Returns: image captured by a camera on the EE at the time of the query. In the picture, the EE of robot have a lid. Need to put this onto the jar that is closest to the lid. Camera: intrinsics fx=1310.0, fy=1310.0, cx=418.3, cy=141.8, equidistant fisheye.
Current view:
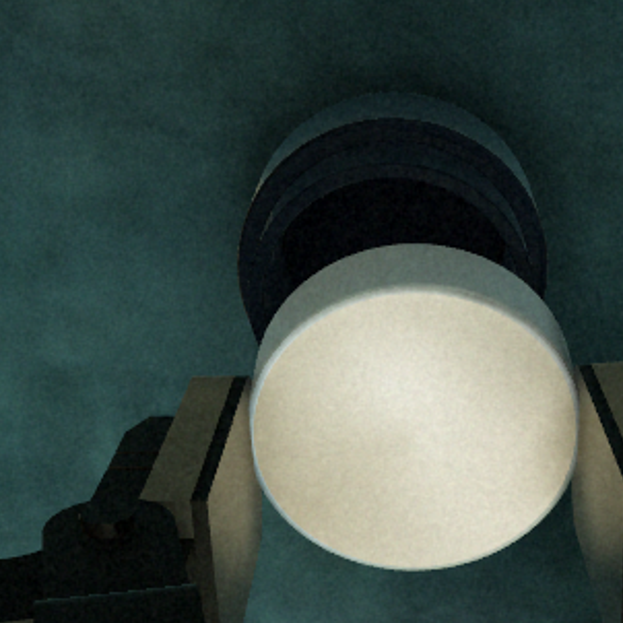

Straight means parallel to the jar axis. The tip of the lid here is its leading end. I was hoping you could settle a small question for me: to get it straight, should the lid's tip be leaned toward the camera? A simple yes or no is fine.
No

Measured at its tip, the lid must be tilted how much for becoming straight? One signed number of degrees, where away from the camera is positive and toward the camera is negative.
+5°

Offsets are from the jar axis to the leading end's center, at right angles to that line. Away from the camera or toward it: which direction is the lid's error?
Away from the camera.

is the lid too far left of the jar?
no

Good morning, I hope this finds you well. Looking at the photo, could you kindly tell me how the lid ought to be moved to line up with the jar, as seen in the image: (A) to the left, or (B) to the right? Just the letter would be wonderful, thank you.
A

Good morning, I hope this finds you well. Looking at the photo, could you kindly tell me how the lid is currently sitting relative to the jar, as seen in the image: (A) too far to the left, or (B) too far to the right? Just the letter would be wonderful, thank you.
B
